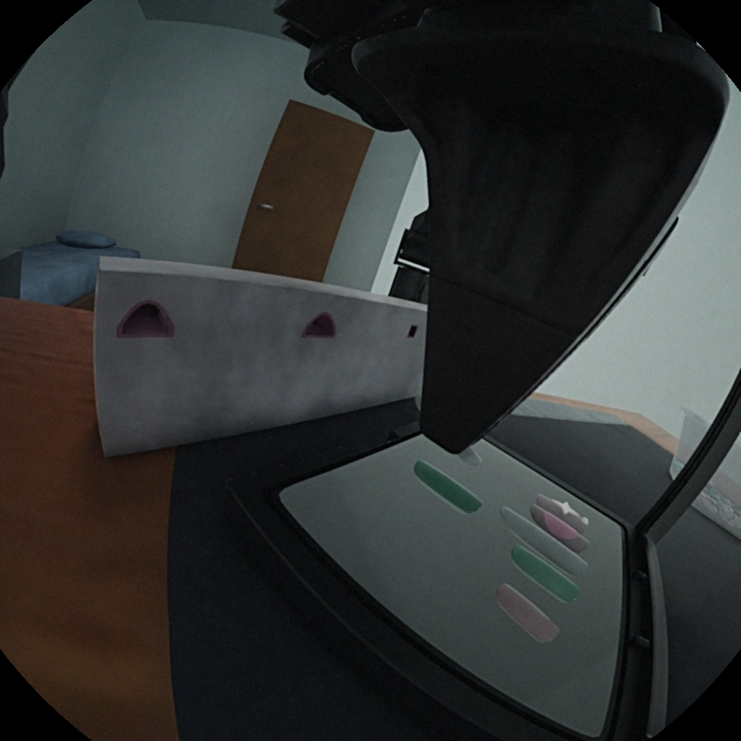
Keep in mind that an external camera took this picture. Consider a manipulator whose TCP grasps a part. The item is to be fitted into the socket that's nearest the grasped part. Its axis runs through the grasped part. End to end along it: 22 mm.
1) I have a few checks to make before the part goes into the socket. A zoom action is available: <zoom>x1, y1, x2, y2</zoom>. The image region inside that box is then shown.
<zoom>270, 210, 580, 520</zoom>
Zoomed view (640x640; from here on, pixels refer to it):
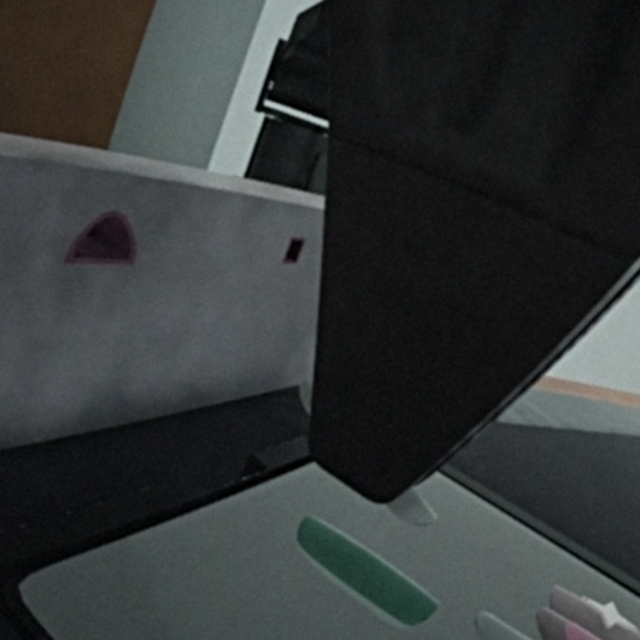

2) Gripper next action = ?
Swing the part's rear end 15° toward the top of the picture and 5° toward the viewer, pivoting on its leading end. Shift the part 3.2 mm toward the top of the picture and 6.0 mm toward the viewer. Then slide it straight in.
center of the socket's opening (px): [107, 237]
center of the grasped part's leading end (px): [303, 382]
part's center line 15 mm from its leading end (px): [390, 476]
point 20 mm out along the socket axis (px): [211, 296]
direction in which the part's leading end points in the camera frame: [-0.60, -0.67, 0.45]
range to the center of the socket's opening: 9.1 cm
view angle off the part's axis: 72°
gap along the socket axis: 33.1 mm
